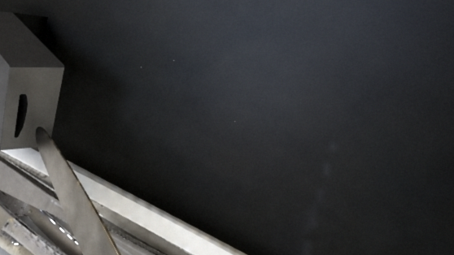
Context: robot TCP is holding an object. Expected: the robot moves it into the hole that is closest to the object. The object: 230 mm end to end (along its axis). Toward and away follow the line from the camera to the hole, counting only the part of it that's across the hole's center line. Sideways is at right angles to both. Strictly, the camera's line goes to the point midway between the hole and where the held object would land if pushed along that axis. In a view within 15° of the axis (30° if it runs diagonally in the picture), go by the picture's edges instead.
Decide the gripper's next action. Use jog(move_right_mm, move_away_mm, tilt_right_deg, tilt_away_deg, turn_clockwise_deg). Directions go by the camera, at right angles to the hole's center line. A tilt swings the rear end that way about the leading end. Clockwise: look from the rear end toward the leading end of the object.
jog(-1.5, -7.8, 5, 1, 0)
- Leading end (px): (36, 130)
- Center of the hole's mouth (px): (21, 116)
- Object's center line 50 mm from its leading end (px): (84, 218)
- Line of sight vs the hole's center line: 37 degrees
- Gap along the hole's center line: 2.4 mm
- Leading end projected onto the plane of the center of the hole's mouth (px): (34, 127)
